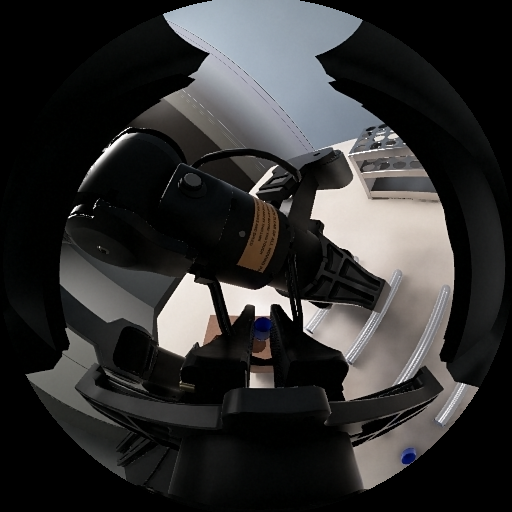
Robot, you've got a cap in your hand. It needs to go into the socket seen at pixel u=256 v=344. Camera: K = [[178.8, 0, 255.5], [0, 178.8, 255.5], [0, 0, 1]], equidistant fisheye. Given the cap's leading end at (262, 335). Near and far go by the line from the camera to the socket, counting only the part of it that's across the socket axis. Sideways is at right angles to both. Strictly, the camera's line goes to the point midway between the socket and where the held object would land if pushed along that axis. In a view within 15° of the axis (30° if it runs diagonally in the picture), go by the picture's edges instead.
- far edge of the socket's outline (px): (252, 337)
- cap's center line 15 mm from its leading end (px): (263, 325)
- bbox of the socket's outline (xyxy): [247, 335, 265, 353]
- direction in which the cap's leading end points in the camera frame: [-0.02, 0.78, 0.62]
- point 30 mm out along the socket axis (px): (249, 333)

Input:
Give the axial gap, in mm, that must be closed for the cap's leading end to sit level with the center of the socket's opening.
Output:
Hard to tell from this far: probably 30 to 49 mm. A closer look would settle it.
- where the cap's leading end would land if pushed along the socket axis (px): (270, 349)
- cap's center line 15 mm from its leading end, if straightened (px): (257, 327)

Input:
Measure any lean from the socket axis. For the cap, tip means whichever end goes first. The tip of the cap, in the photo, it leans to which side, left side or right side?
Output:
left

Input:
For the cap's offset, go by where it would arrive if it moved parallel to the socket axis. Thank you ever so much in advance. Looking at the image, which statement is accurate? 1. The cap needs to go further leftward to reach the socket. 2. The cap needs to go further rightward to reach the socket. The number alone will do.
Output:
1

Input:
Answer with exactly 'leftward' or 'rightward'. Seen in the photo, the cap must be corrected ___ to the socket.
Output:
leftward

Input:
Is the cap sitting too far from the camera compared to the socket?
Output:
No

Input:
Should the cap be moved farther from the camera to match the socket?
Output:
Yes
